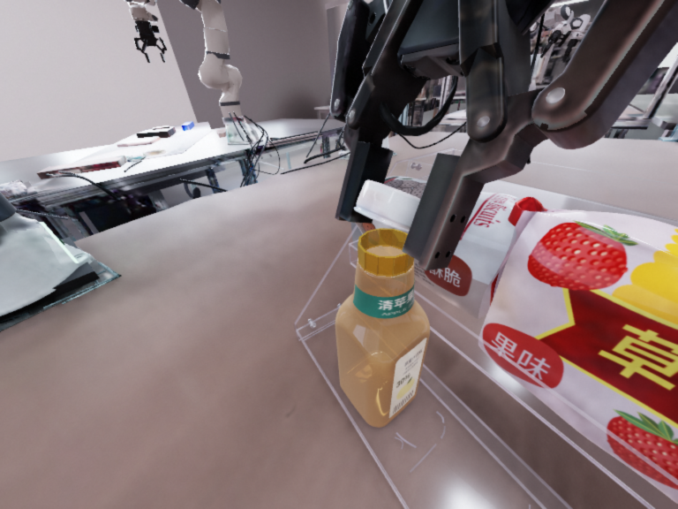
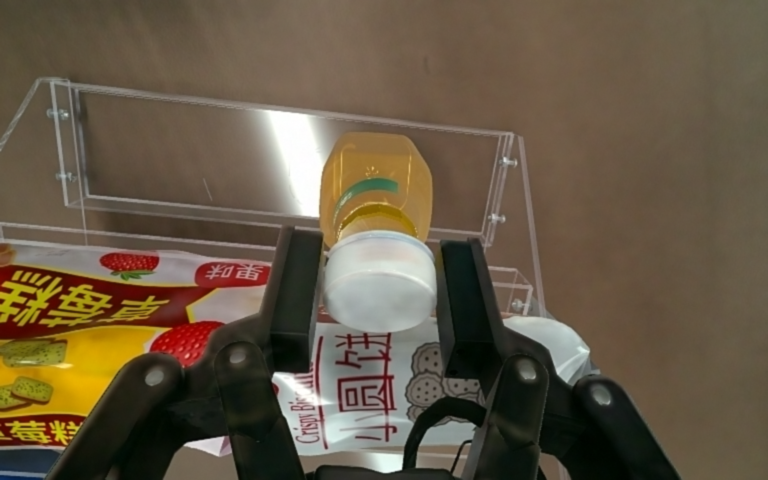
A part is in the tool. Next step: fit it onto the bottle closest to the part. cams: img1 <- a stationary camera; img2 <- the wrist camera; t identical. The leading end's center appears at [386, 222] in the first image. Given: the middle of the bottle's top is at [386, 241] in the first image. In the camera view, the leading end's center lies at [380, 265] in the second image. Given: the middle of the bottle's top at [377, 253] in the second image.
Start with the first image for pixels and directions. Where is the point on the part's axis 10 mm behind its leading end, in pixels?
[393, 204]

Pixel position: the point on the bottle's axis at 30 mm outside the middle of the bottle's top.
[389, 191]

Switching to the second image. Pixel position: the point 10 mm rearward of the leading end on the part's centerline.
[380, 288]

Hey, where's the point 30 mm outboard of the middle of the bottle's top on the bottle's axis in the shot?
[379, 287]

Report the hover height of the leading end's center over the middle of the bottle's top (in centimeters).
1.23

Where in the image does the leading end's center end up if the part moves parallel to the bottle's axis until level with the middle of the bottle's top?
[379, 253]

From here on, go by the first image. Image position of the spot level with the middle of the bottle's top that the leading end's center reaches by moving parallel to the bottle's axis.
[385, 241]

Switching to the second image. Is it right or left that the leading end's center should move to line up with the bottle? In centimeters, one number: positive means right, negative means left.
-0.07

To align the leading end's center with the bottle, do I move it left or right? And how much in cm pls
0.07 cm left

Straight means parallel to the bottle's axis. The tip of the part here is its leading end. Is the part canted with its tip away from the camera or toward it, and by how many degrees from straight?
Tip toward the camera, 30°

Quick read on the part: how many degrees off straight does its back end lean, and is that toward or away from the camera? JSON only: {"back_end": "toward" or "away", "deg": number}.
{"back_end": "away", "deg": 30}

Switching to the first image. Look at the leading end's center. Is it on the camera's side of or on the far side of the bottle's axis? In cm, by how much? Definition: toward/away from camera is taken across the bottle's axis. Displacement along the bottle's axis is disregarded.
0.04 cm to the far side
